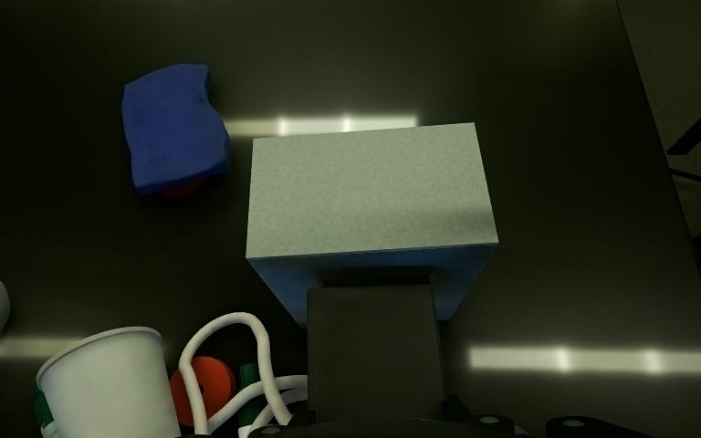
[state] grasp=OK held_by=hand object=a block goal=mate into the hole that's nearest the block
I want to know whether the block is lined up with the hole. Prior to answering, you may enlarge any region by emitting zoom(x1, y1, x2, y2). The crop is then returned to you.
zoom(190, 188, 440, 438)
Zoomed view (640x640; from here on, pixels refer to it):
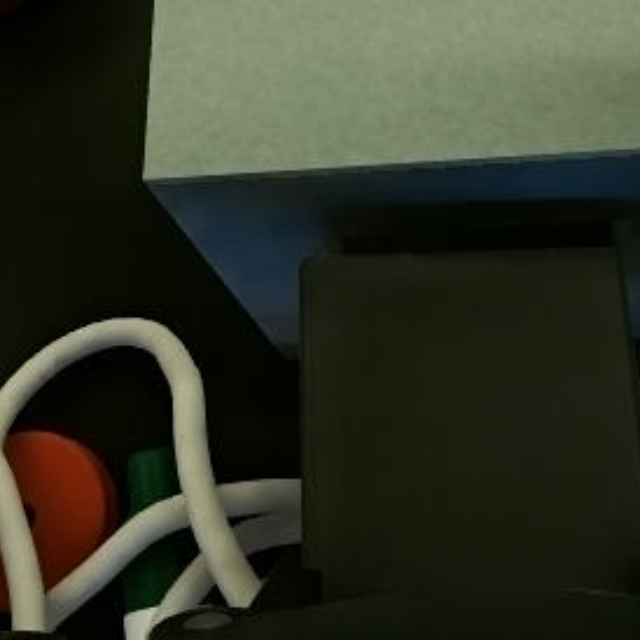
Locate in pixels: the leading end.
(454, 271)
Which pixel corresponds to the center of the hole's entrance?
(478, 254)
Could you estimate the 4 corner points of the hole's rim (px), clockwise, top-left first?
(322, 238), (635, 219), (616, 269), (343, 285)
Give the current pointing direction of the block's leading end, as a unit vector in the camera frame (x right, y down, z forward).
[-0.05, -0.91, 0.40]
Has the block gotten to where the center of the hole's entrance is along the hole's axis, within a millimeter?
no
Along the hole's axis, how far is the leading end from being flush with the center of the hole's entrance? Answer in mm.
7.9 mm
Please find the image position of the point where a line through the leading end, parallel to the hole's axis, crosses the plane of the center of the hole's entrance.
(451, 222)
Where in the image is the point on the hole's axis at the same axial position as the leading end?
(482, 300)
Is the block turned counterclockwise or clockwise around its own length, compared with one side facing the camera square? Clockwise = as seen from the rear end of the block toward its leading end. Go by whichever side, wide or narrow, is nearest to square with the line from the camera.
clockwise
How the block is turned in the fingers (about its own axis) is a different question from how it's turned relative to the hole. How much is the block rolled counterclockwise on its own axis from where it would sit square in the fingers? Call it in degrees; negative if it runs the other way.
-7
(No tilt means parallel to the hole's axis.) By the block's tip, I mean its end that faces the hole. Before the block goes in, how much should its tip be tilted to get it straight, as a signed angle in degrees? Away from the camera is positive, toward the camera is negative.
+2°
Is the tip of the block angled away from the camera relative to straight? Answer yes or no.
no
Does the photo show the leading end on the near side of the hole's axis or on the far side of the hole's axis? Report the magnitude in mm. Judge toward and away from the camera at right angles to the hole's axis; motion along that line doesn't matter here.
near side, 18.7 mm
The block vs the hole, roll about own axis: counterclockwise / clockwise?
clockwise
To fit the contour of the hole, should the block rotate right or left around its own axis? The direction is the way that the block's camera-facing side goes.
left
